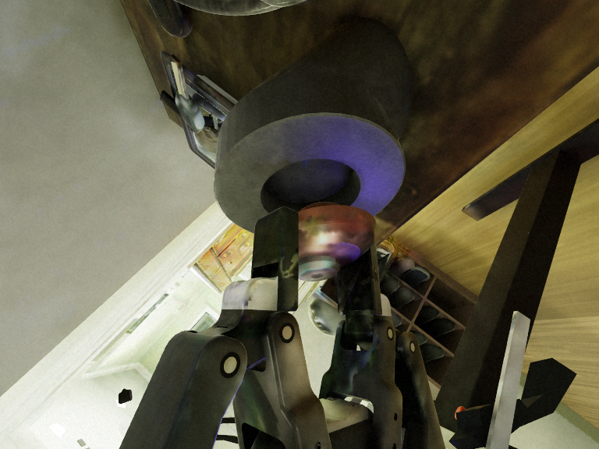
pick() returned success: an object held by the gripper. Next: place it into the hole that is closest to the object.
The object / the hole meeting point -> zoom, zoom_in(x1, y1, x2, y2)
zoom_in(200, 100, 400, 300)
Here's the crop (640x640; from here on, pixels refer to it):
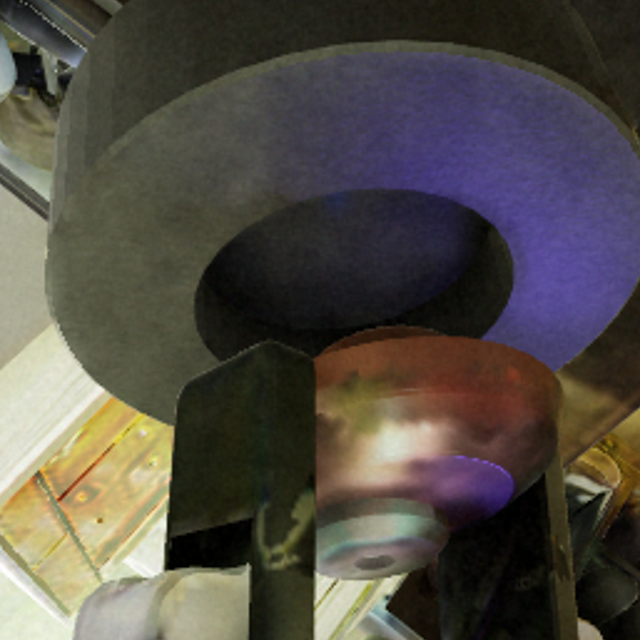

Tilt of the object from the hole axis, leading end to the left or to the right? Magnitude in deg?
1 degree right

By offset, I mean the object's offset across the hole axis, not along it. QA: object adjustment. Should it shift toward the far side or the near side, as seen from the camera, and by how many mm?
Far side, 2.8 mm

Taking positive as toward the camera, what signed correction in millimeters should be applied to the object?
-2.8 mm

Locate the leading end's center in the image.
(385, 368)

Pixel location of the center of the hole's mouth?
(354, 307)

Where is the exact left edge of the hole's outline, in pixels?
(199, 335)

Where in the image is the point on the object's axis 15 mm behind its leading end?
(399, 456)

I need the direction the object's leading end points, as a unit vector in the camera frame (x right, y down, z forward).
[-0.09, -0.85, 0.52]

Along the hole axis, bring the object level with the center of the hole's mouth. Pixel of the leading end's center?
(371, 293)

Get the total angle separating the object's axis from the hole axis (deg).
1
